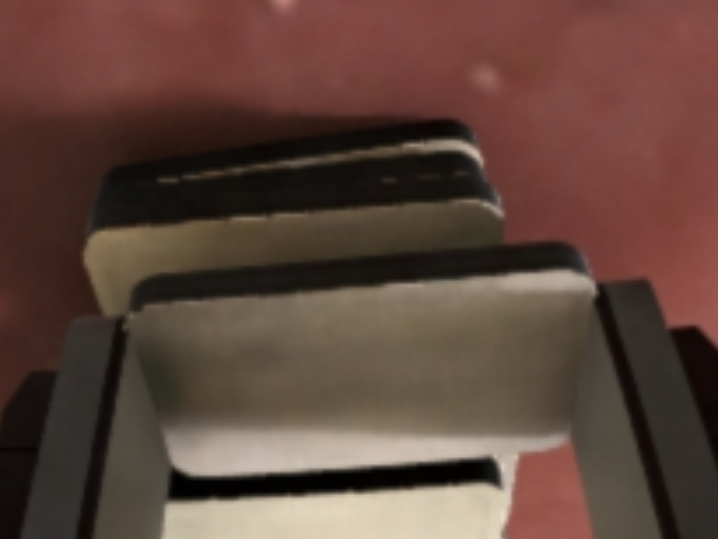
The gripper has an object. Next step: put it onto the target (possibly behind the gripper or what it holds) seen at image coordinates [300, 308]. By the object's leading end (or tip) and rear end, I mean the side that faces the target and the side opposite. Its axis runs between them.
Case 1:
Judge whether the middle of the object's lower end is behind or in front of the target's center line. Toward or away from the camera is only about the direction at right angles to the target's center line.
In front
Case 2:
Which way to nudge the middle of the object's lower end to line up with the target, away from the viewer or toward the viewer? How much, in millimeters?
Away, 2 mm
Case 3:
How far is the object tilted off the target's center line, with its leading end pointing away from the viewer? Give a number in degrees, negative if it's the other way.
1
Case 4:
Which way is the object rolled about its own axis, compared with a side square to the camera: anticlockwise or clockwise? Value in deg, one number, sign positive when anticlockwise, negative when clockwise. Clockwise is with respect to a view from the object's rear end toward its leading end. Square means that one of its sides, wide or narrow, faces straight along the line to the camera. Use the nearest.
2
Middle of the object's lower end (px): (364,354)
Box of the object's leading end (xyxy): [121, 236, 589, 446]
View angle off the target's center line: 45°
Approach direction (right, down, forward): [0.02, -0.68, 0.73]
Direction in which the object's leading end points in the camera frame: [0.02, -0.66, 0.75]
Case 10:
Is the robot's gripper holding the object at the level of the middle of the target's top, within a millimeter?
No
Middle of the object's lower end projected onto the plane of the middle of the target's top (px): (360,294)
